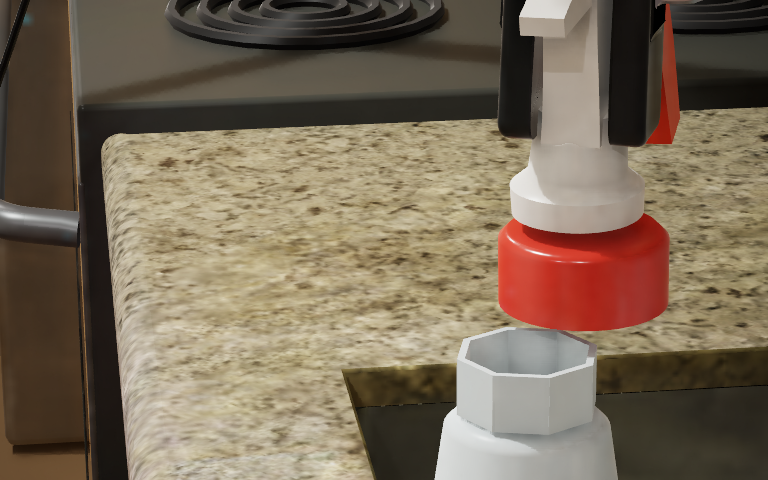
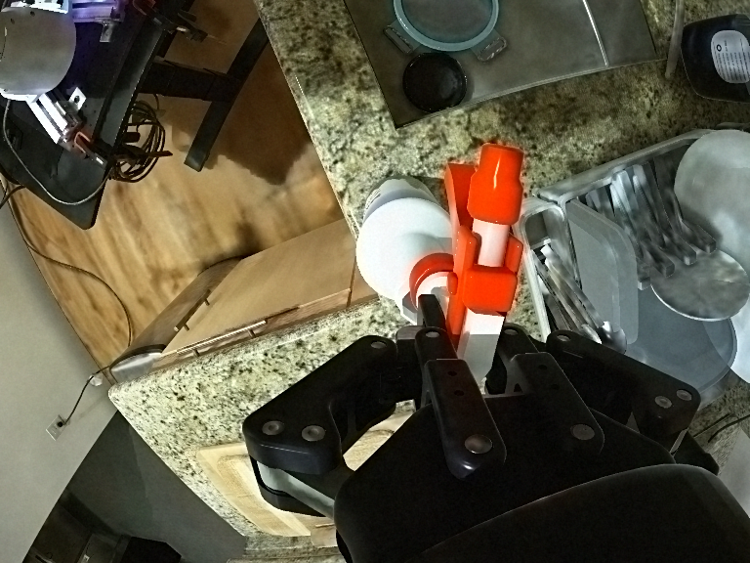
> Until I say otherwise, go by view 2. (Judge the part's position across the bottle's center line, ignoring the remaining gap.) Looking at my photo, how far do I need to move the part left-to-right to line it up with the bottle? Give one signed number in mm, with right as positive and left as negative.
-12.5 mm

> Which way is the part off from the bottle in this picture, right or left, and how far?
Right, 12.5 mm

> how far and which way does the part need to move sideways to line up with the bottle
12.5 mm left

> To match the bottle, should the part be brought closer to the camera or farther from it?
Farther

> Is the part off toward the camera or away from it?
toward

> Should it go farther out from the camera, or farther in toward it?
Farther out from the camera, 13.7 mm.
